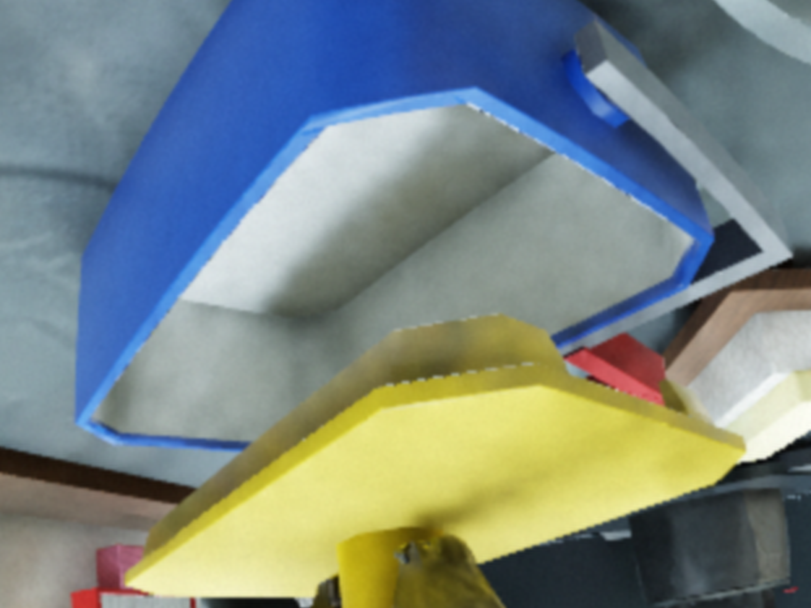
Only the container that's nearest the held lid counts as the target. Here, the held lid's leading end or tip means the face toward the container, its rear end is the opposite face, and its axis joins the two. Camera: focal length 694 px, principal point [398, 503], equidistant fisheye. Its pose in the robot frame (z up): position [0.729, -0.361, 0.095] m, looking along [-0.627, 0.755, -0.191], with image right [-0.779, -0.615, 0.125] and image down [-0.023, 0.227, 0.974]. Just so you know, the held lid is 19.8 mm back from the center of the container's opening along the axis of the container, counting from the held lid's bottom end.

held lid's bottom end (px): [384, 476]
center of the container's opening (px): [347, 353]
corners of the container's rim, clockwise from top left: [387, 66], [727, 263], [334, 456], [76, 438]
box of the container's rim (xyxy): [76, 66, 727, 456]
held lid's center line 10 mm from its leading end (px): [390, 526]
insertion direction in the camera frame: [-0.13, -0.97, 0.19]
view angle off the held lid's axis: 72°
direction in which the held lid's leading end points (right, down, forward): [-0.12, -0.96, 0.27]
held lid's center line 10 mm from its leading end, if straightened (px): [390, 526]
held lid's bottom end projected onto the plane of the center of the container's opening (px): [372, 381]
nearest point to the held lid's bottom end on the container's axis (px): [358, 458]

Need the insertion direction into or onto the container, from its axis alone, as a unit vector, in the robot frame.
[0.00, 0.00, -1.00]

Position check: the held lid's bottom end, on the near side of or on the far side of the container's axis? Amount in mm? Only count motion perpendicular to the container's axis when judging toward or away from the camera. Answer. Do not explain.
15.8 mm to the far side

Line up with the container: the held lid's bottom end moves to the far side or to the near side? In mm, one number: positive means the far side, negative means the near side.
-15.8

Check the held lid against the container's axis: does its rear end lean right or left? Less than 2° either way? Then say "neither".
neither

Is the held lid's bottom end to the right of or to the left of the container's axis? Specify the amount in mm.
4.2 mm right

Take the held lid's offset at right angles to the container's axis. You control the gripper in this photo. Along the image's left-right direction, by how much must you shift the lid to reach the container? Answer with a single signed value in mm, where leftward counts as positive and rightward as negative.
+4.2 mm

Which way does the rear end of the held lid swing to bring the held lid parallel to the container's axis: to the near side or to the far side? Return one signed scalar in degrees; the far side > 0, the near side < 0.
5

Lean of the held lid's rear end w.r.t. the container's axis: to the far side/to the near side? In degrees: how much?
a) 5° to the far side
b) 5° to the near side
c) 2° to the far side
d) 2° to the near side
b

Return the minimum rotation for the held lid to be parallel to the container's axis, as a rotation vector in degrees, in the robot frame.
[-3, -3, 0]

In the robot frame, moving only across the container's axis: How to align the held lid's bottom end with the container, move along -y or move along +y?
-y

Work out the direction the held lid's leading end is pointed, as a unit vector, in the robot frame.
[-0.06, 0.06, -1.00]
